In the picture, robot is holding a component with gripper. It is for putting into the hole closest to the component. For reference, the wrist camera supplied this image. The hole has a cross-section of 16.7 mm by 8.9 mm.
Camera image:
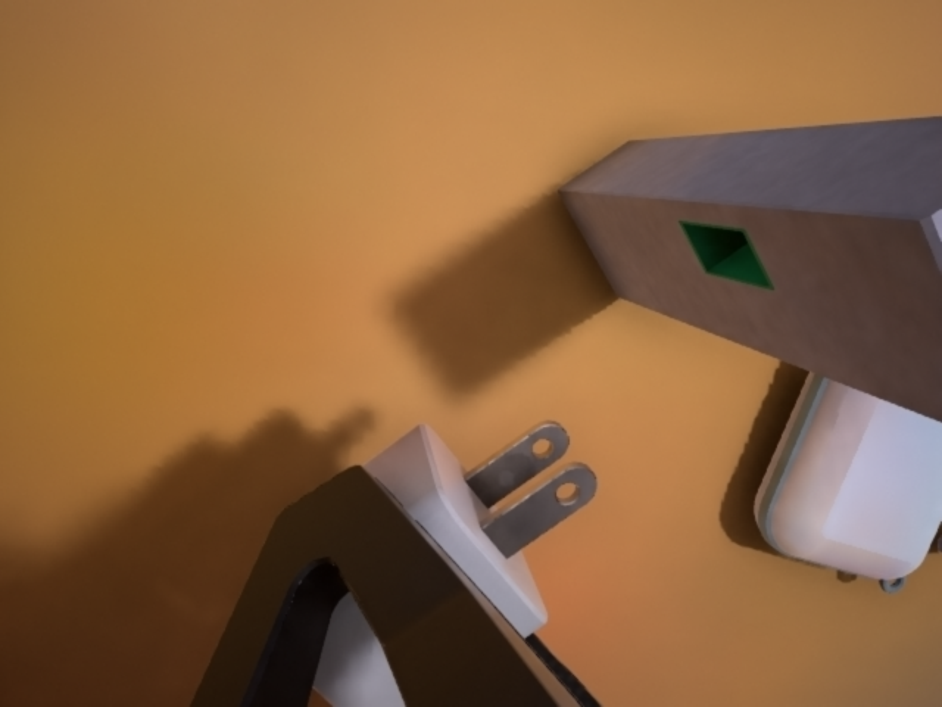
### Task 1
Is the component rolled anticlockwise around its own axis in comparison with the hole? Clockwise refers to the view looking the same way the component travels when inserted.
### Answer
No
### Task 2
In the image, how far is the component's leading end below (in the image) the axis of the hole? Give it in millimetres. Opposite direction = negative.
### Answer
10.9
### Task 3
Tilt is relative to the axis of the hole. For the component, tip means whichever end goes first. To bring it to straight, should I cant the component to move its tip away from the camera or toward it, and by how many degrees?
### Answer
Tip away from the camera, 7°
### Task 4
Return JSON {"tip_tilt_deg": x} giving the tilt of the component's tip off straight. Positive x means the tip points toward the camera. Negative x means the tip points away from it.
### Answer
{"tip_tilt_deg": 7}
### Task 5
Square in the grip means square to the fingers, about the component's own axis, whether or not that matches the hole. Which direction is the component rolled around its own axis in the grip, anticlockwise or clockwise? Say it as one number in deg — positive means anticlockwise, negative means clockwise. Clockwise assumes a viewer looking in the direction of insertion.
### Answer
12
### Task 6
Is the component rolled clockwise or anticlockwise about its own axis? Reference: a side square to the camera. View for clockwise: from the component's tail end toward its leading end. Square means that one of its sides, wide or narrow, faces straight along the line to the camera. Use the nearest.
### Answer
Clockwise
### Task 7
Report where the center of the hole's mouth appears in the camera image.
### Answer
[723, 253]
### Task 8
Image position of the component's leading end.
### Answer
[578, 449]
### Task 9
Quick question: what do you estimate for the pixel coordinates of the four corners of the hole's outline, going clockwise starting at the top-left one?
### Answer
[682, 223], [743, 231], [770, 287], [706, 271]
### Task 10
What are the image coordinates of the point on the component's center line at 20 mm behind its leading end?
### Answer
[461, 531]
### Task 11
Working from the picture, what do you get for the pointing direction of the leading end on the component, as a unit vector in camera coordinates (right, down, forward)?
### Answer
[0.81, -0.58, -0.06]
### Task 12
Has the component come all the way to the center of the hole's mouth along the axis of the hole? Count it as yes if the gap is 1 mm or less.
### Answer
No
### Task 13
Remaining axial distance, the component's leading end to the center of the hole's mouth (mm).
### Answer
33.6 mm
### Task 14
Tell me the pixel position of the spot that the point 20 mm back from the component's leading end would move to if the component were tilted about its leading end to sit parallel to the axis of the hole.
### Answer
[459, 533]
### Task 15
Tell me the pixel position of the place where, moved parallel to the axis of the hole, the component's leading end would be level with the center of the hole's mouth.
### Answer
[772, 313]
